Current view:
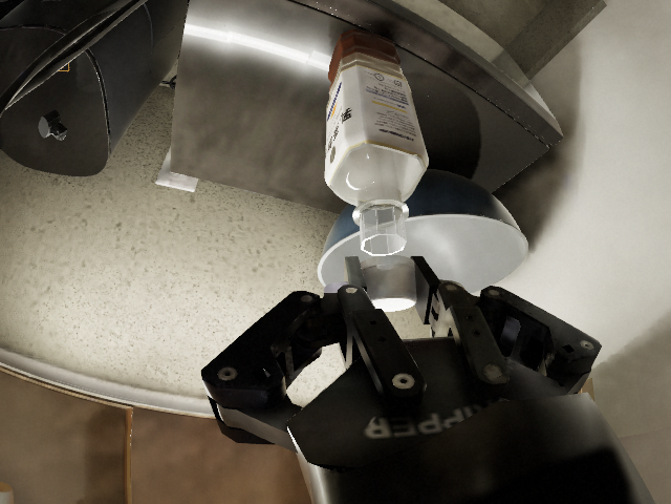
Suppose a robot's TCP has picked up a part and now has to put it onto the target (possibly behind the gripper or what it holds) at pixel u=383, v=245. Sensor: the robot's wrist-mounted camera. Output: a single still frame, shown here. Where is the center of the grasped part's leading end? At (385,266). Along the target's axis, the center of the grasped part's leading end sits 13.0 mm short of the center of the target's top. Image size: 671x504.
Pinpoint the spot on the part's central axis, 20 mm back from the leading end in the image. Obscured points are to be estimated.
(388,302)

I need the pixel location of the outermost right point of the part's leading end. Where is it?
(414,264)

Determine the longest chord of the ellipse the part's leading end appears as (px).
59 px

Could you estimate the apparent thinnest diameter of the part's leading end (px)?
22 px

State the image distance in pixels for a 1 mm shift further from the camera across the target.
0.9

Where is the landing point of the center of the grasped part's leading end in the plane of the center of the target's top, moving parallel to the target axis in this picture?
(383,245)

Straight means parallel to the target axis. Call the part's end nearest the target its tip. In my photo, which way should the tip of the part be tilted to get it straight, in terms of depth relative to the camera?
Away from the camera

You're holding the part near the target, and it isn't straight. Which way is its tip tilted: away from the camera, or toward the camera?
toward

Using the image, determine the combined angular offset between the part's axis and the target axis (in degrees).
3°
